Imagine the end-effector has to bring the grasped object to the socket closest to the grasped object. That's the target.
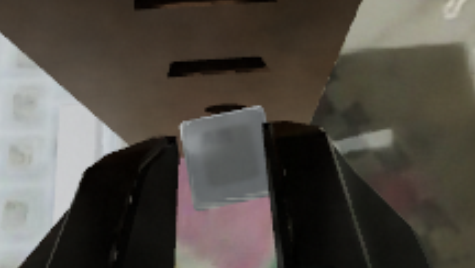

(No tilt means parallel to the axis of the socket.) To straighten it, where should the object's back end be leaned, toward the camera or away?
It should be leaned toward the camera.
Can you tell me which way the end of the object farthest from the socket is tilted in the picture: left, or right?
Right
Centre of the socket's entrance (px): (217, 67)
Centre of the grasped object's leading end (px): (220, 111)
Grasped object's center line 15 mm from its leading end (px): (236, 195)
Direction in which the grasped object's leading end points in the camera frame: [-0.20, -0.92, 0.34]
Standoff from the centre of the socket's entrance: 8 mm
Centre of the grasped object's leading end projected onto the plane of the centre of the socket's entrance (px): (218, 68)
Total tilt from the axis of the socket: 9°
